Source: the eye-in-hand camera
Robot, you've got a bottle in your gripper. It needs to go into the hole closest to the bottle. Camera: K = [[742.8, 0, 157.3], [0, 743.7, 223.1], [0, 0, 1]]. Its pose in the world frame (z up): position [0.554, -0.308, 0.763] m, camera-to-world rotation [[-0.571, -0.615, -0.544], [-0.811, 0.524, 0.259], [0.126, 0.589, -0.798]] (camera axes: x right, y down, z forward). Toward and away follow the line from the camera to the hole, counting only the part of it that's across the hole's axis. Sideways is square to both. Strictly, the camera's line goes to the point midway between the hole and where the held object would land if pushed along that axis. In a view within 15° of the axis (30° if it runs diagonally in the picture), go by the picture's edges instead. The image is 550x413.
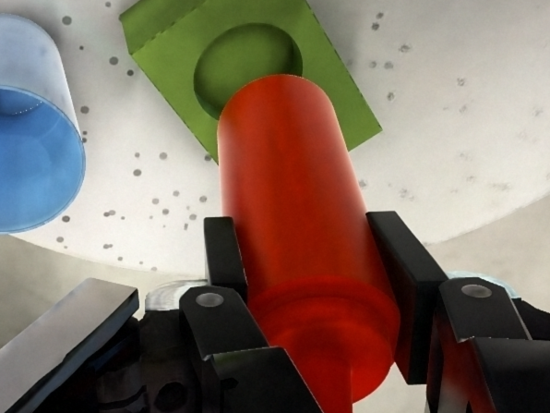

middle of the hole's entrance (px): (248, 76)
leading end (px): (275, 126)
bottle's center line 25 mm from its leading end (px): (289, 171)
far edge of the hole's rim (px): (270, 118)
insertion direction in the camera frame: [-0.13, -0.59, 0.80]
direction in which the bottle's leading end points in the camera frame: [-0.02, -0.57, 0.82]

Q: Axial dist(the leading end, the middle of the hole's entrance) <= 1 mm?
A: no
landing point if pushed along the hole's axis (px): (252, 82)
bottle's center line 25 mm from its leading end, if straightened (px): (299, 173)

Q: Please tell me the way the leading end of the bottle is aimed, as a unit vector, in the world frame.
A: [-0.08, -0.07, -0.99]

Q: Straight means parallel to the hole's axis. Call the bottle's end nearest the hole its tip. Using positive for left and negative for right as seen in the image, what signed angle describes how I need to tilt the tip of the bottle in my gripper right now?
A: 4°

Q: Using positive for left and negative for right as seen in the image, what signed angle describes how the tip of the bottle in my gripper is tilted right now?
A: -4°

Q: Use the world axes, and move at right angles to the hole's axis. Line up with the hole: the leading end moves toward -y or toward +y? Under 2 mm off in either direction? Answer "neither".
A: neither

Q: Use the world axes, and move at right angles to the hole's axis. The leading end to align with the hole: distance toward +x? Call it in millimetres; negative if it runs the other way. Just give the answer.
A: 2.9

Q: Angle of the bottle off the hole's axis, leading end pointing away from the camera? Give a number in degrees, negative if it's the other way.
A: 4

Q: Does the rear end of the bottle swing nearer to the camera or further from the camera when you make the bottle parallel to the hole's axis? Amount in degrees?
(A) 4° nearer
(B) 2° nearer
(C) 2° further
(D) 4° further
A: D

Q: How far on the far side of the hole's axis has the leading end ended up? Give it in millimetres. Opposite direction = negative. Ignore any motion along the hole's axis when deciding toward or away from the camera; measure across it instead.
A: 2.9

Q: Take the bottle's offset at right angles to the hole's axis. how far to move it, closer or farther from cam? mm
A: closer, 2.9 mm

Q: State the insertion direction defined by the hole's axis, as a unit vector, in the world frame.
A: [0.00, 0.00, -1.00]

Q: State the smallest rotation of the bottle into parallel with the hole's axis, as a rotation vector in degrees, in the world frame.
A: [4, -5, 0]
